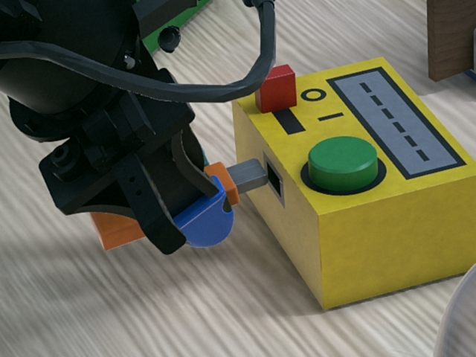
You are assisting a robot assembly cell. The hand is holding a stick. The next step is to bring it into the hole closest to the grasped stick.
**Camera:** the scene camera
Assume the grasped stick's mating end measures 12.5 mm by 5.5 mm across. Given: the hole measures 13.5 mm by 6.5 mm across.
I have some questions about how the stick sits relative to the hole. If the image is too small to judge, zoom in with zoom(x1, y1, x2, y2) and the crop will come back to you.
zoom(200, 130, 300, 230)
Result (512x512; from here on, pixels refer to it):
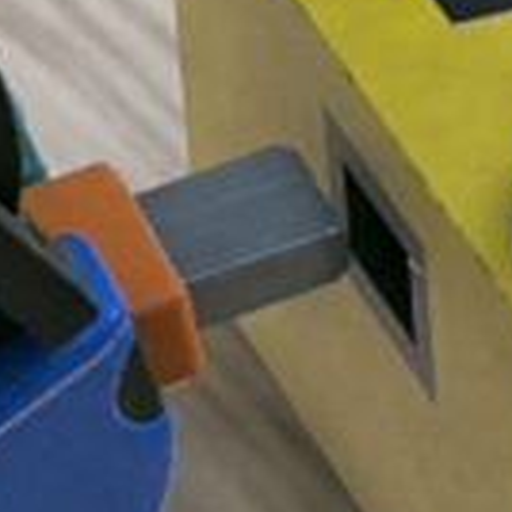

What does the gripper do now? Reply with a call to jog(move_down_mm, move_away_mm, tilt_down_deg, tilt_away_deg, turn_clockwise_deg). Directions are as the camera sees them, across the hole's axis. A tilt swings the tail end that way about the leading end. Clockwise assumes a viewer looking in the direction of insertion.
jog(4.6, 0.6, -6, -5, -6)

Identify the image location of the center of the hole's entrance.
(379, 253)

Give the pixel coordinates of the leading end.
(324, 206)

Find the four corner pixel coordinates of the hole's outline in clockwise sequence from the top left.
(344, 167), (407, 257), (413, 339), (351, 248)

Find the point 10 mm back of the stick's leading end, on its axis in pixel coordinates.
(206, 248)

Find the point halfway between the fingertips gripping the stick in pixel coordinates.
(47, 438)

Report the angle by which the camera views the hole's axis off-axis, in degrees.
75

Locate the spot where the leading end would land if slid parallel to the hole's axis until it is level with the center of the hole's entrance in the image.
(367, 195)
